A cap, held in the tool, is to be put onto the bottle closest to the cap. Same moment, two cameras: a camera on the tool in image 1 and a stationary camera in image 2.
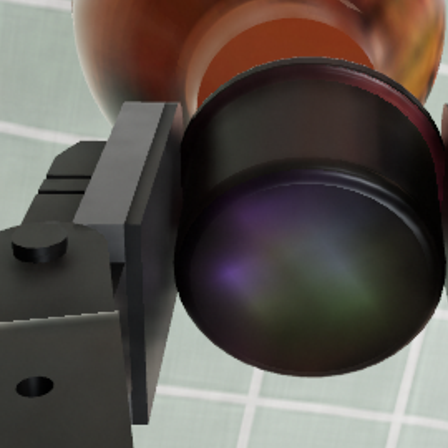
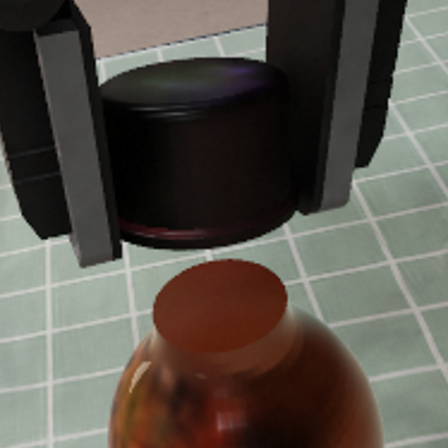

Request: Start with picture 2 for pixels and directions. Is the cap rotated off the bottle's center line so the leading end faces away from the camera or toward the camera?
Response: toward
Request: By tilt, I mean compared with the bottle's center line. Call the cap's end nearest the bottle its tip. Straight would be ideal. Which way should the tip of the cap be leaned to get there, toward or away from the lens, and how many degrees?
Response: Away from the lens, 12°
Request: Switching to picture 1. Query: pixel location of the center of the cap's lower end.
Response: [312, 172]
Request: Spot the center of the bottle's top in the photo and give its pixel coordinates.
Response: [289, 106]
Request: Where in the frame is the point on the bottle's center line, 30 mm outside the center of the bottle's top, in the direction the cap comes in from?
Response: [318, 198]
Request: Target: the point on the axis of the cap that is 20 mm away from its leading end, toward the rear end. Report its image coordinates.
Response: [309, 276]
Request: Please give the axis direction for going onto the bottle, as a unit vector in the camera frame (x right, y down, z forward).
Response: [-0.12, -0.29, 0.95]
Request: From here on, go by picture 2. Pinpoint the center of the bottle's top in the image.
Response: [218, 303]
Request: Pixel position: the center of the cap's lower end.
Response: [199, 208]
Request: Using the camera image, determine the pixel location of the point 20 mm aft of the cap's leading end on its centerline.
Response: [189, 85]
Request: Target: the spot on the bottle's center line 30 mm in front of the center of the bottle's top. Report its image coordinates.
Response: [194, 167]
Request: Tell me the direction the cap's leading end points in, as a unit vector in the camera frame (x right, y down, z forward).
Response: [0.09, 0.80, 0.59]
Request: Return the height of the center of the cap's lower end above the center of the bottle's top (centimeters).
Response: 2.21 cm
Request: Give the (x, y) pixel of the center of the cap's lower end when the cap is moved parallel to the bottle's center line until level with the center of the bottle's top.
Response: [216, 303]
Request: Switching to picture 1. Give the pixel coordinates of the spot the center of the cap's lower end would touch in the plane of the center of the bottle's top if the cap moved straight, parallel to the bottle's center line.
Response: [292, 107]
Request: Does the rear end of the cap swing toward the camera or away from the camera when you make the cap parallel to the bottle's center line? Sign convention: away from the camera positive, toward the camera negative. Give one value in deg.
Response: -8
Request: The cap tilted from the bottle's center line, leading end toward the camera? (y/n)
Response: yes
